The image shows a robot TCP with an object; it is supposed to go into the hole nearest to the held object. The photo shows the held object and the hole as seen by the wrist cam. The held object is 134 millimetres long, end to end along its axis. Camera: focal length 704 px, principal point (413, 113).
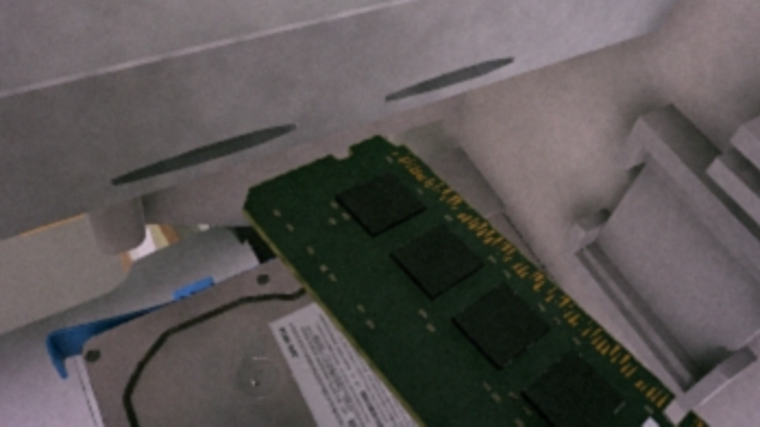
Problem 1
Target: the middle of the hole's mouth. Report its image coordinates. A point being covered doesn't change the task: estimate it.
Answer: (211, 152)

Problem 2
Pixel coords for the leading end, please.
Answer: (315, 162)

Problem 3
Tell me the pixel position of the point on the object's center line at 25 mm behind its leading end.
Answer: (416, 267)

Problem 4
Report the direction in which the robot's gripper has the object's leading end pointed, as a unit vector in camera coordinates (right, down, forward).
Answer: [-0.66, -0.58, 0.48]

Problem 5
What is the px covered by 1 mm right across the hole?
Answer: 6.0

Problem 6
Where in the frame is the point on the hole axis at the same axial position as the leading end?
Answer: (242, 214)

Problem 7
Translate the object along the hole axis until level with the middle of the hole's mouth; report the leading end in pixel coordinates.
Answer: (279, 103)

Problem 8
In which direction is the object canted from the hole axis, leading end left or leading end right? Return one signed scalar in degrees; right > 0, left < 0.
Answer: -10

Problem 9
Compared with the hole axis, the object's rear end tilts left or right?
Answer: right

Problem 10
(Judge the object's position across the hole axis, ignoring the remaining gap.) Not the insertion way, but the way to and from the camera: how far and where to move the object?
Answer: 3.0 mm farther from the camera

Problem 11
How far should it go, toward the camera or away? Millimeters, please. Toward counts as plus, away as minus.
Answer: -3.0 mm

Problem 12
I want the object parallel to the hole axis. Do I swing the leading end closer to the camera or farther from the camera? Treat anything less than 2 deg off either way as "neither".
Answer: neither

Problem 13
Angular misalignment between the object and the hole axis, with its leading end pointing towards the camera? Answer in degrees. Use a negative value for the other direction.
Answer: -1
